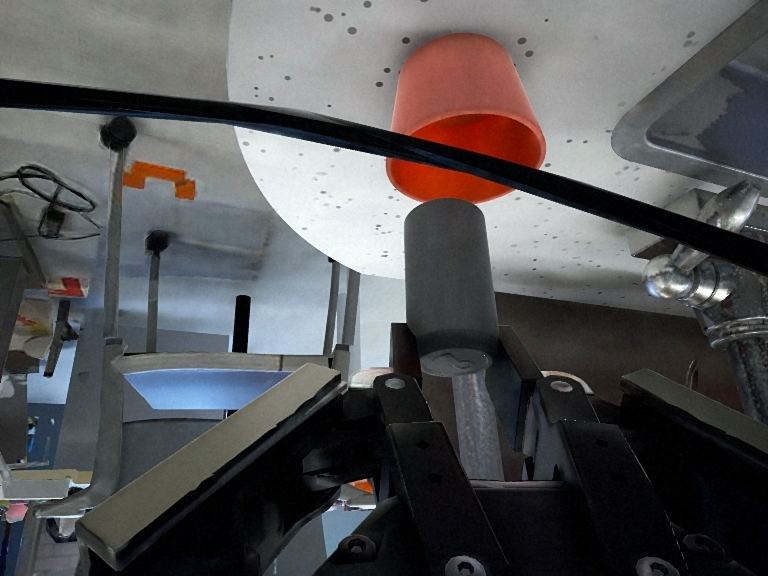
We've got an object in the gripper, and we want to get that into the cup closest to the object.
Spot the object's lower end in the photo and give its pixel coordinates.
[443, 220]
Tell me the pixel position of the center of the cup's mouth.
[464, 165]
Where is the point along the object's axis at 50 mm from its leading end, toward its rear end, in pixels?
[453, 353]
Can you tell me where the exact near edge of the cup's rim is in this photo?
[461, 115]
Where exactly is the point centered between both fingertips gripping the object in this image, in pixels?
[449, 346]
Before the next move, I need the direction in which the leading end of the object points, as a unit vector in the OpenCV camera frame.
[0.00, -0.86, 0.51]
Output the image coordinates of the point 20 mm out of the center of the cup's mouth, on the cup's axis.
[470, 213]
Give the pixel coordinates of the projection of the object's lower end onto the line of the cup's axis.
[470, 219]
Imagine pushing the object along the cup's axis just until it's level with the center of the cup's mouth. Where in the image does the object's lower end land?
[438, 166]
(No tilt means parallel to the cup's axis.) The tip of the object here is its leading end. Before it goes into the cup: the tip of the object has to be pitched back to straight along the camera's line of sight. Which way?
Toward the lens
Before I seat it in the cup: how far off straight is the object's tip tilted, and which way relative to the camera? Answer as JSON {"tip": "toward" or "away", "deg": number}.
{"tip": "away", "deg": 8}
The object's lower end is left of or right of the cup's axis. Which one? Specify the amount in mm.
left, 9 mm
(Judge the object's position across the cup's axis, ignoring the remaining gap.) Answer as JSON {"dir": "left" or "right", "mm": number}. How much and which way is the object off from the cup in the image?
{"dir": "left", "mm": 9}
